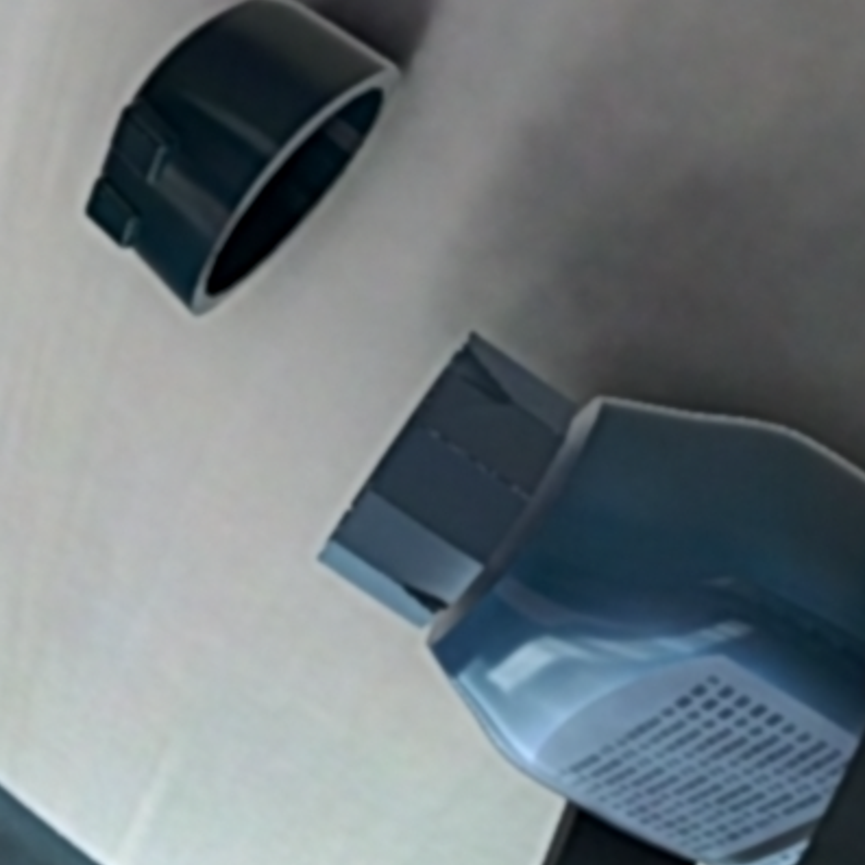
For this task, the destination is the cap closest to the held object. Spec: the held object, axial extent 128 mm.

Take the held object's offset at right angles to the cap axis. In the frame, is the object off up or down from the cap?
down

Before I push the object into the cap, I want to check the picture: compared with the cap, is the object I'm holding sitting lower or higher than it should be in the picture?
lower

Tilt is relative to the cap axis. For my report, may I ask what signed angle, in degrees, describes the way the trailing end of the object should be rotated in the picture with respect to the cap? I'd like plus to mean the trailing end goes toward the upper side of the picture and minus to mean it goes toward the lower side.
-4°
